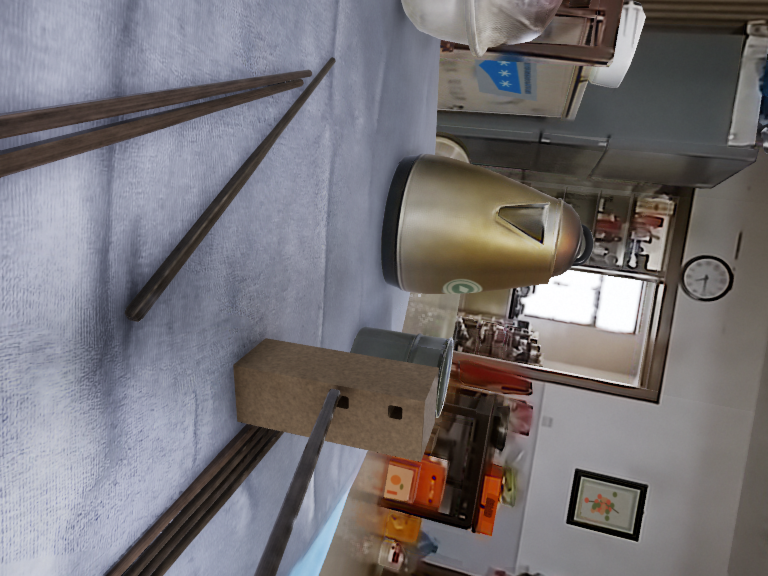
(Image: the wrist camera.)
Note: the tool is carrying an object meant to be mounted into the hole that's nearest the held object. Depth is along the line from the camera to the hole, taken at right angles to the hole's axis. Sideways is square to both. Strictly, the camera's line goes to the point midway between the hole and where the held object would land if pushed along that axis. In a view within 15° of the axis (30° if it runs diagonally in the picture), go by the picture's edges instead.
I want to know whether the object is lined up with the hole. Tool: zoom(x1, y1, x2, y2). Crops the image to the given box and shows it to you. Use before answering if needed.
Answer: zoom(260, 340, 360, 440)
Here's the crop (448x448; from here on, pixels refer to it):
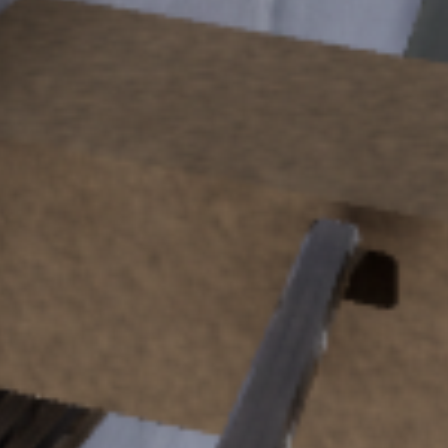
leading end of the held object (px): (334, 239)
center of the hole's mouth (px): (367, 277)
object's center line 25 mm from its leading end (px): (308, 306)
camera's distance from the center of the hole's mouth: 30.5 cm
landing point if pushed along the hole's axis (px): (349, 219)

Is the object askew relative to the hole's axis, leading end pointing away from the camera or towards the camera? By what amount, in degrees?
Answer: 19° away

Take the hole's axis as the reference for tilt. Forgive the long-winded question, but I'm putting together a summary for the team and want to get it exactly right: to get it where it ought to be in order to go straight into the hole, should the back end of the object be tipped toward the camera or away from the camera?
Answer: Away

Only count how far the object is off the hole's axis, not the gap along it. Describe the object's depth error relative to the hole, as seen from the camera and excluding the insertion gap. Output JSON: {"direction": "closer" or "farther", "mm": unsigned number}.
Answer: {"direction": "closer", "mm": 5.7}

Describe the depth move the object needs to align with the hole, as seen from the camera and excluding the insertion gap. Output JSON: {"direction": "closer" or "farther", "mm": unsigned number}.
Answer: {"direction": "farther", "mm": 5.7}

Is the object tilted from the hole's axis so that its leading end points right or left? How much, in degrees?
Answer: 5° left

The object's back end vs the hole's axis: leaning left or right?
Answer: right
